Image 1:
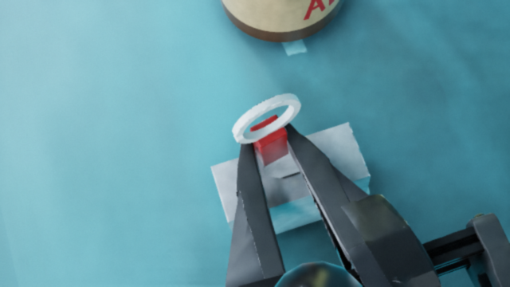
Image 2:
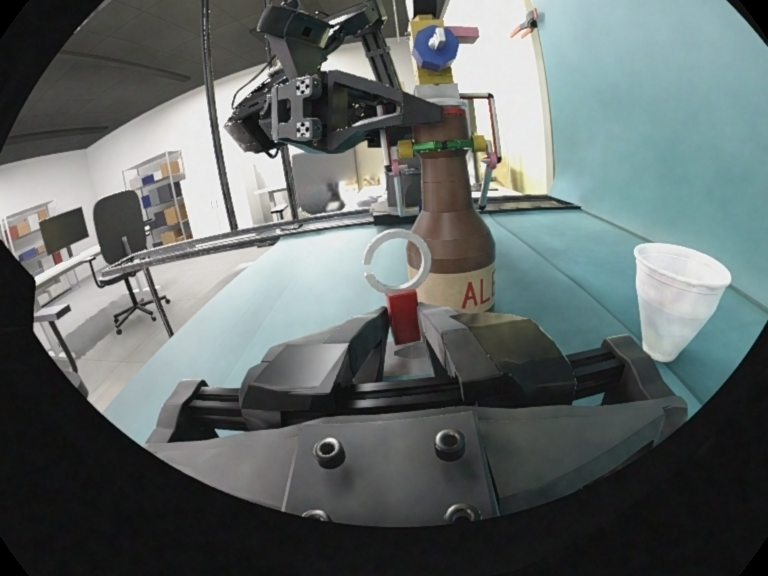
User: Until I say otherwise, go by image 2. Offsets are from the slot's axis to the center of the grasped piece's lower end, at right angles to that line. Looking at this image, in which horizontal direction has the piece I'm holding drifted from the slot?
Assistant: To the left.

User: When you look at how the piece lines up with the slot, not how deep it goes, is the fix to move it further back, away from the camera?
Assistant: No

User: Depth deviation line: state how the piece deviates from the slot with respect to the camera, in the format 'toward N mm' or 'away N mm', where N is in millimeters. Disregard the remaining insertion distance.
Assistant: away 8.2 mm

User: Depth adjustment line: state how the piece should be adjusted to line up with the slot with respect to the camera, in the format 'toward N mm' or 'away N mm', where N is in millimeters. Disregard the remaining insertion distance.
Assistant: toward 8.2 mm

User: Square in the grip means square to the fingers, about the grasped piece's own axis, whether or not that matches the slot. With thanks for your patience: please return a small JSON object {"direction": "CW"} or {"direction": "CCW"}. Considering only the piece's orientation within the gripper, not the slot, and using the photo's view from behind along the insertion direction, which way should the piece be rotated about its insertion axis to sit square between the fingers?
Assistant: {"direction": "CW"}
